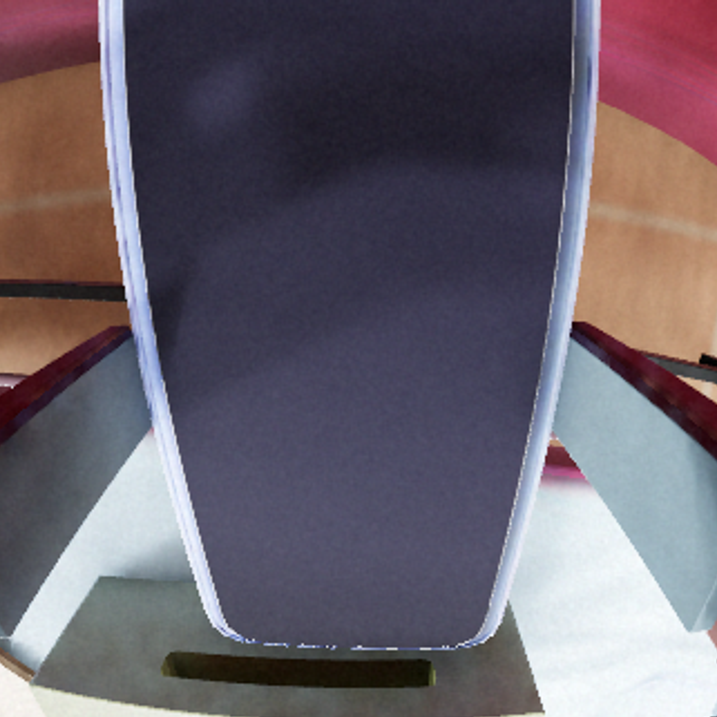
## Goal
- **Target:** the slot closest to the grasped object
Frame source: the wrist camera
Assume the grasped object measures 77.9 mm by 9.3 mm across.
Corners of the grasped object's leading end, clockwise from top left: (240, 621), (469, 627), (472, 651), (234, 644)
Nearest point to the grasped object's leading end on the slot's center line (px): (291, 649)
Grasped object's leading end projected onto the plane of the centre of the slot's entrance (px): (354, 662)
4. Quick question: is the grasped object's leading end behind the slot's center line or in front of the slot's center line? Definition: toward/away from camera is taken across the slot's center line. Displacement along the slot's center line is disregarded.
Behind
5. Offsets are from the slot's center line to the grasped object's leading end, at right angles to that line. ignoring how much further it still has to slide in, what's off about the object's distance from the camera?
it's too far
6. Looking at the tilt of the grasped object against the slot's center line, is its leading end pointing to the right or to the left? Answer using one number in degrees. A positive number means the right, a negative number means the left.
1
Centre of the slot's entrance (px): (294, 672)
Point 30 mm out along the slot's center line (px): (283, 593)
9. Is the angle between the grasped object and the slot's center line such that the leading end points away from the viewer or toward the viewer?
Away
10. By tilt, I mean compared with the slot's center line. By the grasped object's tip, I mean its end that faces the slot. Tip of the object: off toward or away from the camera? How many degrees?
Away, 11°
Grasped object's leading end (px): (353, 639)
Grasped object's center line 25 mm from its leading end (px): (352, 581)
